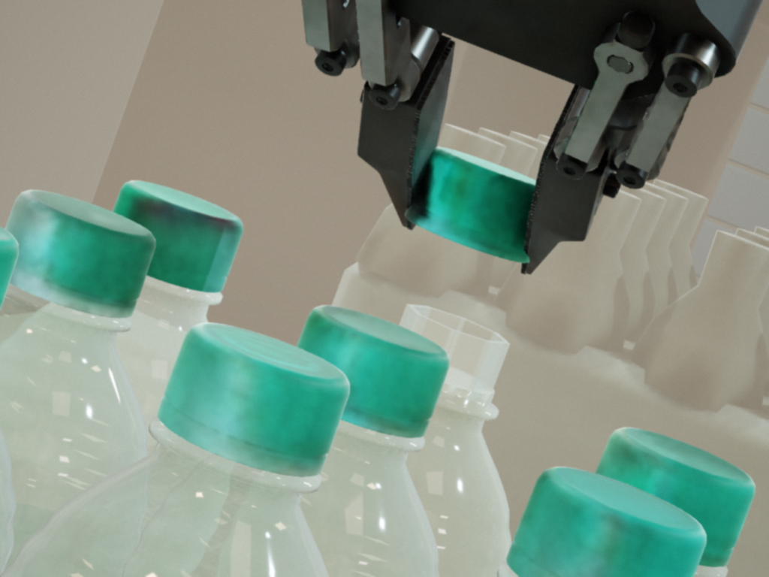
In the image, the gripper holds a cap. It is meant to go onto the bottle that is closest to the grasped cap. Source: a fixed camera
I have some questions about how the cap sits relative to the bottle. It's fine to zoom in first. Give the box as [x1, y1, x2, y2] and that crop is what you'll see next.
[300, 80, 580, 360]
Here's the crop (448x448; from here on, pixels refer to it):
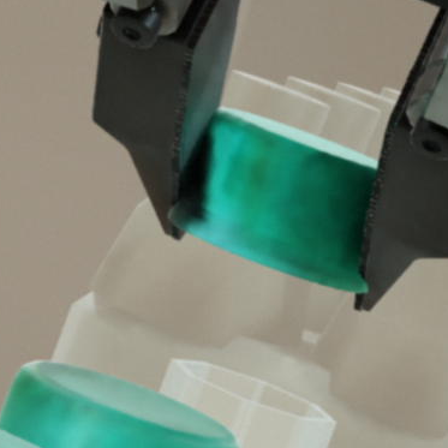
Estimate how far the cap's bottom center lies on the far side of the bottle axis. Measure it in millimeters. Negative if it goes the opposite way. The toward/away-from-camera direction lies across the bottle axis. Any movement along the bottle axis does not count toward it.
-2.3
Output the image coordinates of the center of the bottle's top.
(254, 390)
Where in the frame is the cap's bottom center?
(267, 256)
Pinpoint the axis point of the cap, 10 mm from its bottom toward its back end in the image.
(291, 190)
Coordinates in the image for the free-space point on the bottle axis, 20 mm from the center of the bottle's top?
(303, 261)
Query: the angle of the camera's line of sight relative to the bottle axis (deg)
82.0
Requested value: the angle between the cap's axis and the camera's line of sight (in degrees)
84.3
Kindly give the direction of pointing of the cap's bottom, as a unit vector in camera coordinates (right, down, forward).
[-0.34, 0.93, 0.13]
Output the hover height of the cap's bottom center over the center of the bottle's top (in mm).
19.1
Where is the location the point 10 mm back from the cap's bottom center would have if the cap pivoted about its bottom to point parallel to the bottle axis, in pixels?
(292, 190)
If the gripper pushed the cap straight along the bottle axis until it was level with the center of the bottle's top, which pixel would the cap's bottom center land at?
(220, 379)
